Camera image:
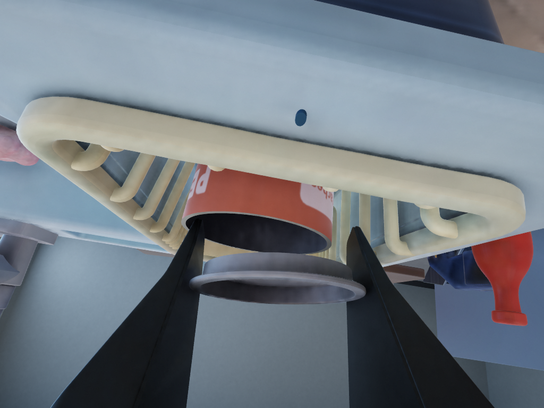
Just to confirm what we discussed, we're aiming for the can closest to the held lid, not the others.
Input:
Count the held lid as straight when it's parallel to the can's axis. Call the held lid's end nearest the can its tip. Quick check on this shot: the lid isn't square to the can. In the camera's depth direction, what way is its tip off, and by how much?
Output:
Away from the camera, 5.7°
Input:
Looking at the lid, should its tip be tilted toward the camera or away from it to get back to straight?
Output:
toward
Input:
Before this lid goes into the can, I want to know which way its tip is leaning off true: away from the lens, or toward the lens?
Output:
Away from the lens
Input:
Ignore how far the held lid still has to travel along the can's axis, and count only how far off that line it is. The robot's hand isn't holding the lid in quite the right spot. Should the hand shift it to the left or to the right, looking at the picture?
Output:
It should shift it to the left.
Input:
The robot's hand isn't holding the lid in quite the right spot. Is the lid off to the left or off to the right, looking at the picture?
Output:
It's off to the right.
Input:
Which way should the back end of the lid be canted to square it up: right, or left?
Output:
It should be canted left.
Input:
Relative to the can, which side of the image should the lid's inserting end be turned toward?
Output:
Right
